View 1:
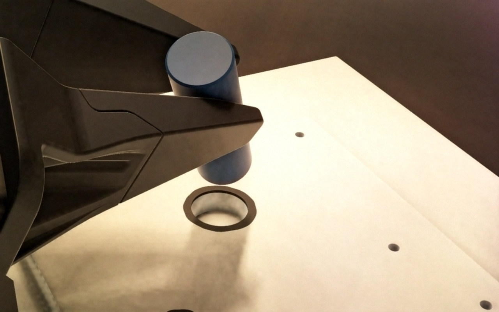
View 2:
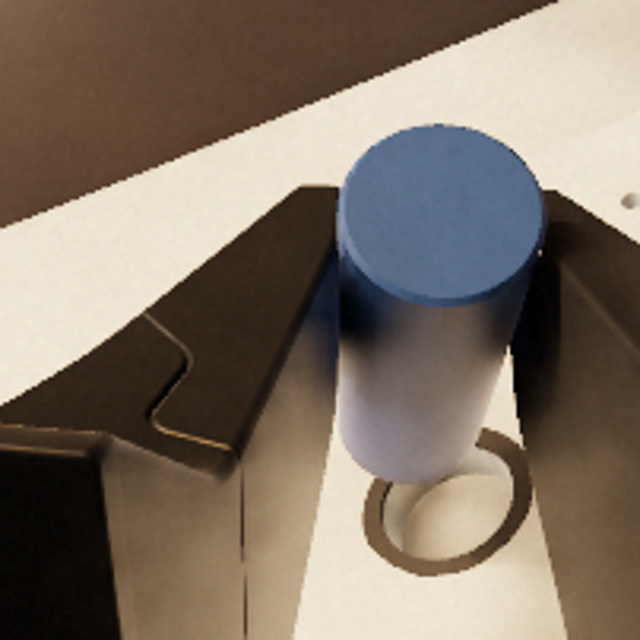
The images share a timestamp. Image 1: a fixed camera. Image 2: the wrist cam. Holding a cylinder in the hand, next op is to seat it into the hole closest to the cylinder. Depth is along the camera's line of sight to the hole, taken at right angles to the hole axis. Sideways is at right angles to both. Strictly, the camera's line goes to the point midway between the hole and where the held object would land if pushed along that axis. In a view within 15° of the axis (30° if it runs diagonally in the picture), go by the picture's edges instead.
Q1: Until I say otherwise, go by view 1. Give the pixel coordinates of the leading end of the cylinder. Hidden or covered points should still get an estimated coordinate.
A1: (223, 160)
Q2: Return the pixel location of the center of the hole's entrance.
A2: (219, 207)
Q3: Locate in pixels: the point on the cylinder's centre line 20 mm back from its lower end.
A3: (215, 124)
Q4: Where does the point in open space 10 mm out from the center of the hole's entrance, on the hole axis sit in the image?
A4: (221, 180)
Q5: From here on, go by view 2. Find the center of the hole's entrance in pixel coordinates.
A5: (446, 499)
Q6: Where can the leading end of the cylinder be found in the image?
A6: (409, 418)
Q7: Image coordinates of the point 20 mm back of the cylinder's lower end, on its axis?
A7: (420, 352)
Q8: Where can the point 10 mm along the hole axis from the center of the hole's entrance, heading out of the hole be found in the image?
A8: (420, 457)
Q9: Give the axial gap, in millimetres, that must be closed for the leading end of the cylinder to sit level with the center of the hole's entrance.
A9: 18.3 mm
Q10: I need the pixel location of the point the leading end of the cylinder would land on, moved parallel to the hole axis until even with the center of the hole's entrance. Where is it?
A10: (458, 499)
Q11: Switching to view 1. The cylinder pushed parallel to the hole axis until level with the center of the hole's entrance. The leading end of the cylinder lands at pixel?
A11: (220, 210)
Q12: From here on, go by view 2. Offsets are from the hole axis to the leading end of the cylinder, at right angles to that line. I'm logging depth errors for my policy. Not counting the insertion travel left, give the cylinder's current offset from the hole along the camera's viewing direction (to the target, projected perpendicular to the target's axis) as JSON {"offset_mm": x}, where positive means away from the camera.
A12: {"offset_mm": -0.9}
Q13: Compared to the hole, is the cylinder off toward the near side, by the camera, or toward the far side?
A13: Toward the near side, 0.9 mm.
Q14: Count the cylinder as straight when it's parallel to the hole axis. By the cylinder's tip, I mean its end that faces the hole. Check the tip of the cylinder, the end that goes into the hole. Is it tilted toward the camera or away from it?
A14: Away from it
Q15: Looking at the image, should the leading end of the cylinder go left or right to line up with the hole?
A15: Left
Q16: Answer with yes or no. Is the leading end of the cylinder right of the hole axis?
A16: Yes
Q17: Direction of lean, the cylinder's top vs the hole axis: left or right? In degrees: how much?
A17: 12.1° right
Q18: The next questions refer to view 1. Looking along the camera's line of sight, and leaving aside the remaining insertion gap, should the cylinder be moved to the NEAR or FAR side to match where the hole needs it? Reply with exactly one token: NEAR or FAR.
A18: FAR
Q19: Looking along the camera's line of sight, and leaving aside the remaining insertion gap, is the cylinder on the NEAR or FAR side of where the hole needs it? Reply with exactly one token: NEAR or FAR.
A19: NEAR
